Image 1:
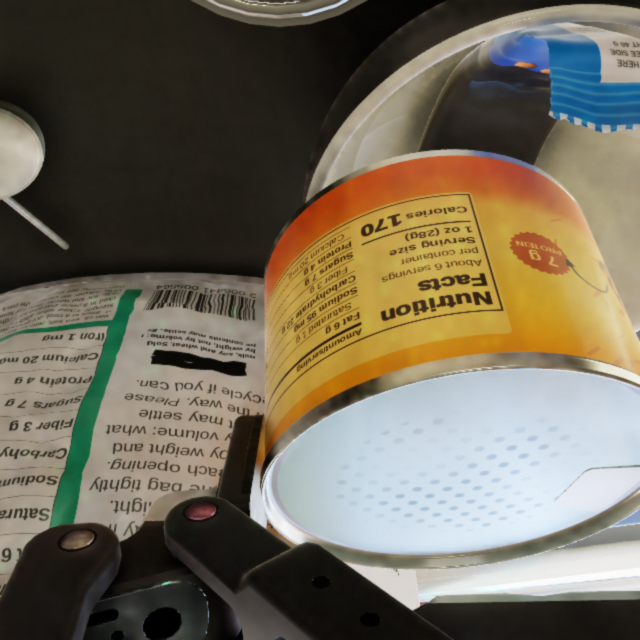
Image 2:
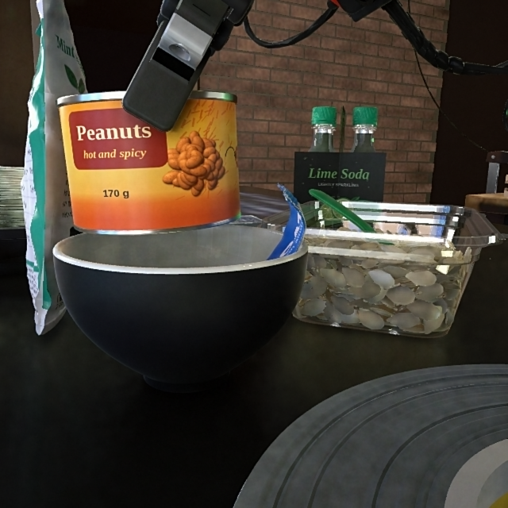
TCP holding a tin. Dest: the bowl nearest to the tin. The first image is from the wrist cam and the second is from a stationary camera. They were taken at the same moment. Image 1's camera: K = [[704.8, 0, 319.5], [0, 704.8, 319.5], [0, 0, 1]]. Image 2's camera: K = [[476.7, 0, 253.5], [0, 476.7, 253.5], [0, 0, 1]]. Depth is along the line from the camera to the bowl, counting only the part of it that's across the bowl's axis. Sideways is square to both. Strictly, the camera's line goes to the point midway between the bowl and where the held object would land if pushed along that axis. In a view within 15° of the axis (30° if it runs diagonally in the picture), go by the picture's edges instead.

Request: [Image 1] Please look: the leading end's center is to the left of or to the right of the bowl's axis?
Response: Left

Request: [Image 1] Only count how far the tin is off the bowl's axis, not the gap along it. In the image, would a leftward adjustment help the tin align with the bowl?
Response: No

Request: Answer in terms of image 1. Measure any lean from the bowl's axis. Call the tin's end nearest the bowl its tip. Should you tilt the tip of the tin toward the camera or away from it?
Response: away
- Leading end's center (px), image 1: (424, 282)
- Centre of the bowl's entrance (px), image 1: (526, 234)
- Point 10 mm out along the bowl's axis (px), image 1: (536, 259)
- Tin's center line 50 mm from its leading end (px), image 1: (459, 450)
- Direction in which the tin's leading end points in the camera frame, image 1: [-0.05, -0.76, 0.65]
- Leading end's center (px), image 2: (159, 219)
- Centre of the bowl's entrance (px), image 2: (185, 240)
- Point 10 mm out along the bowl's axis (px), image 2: (184, 219)
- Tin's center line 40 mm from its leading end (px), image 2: (153, 140)
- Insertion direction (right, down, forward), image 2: [-0.01, 0.98, 0.20]
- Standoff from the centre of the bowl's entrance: 6.7 mm
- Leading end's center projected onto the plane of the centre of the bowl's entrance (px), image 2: (160, 232)
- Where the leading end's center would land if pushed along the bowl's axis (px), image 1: (421, 265)
